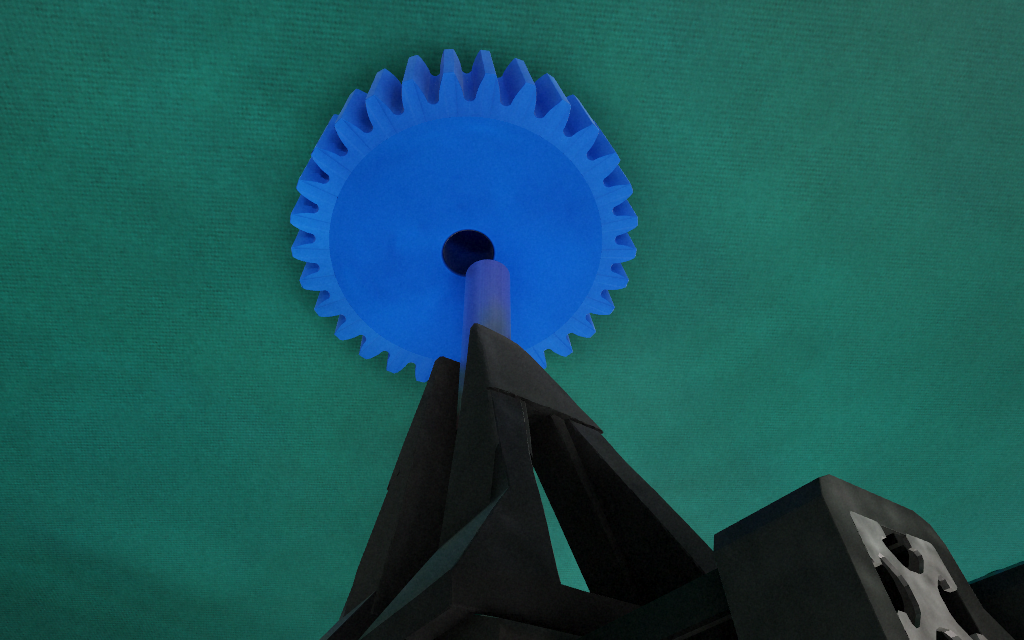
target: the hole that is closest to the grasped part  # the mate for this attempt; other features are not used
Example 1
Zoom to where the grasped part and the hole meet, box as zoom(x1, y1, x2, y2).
zoom(400, 190, 570, 360)
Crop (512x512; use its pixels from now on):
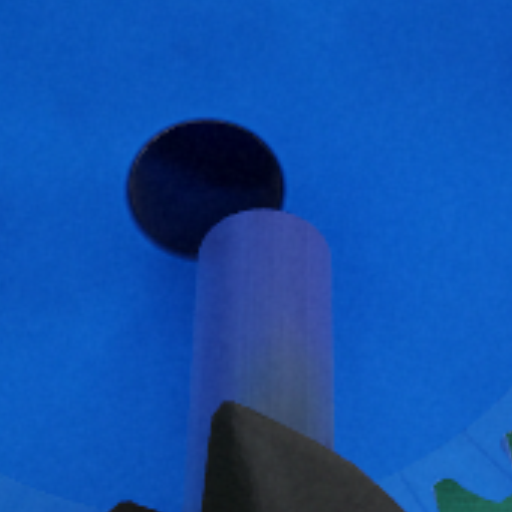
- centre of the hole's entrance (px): (205, 191)
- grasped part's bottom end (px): (264, 258)
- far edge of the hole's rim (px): (211, 256)
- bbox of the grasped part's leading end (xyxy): [198, 206, 331, 308]
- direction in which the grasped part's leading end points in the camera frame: [-0.01, -0.69, 0.72]
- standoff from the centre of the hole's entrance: 9.3 mm
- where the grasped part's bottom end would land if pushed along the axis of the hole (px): (259, 211)

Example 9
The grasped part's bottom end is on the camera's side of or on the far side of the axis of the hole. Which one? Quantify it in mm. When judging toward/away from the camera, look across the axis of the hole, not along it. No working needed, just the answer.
far side, 2.5 mm

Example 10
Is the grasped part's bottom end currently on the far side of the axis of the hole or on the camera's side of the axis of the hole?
far side

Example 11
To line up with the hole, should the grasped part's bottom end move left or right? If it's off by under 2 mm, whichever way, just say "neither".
left

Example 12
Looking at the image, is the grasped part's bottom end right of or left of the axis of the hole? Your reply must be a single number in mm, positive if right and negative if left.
4.9

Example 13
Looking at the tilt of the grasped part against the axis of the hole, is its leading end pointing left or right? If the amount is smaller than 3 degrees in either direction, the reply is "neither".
right

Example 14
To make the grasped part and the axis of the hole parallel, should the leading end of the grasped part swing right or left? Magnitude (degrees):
left, 4 degrees

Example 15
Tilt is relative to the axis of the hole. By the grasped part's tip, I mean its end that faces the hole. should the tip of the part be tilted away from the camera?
yes

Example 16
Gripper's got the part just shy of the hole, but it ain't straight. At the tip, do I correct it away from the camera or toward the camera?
Away
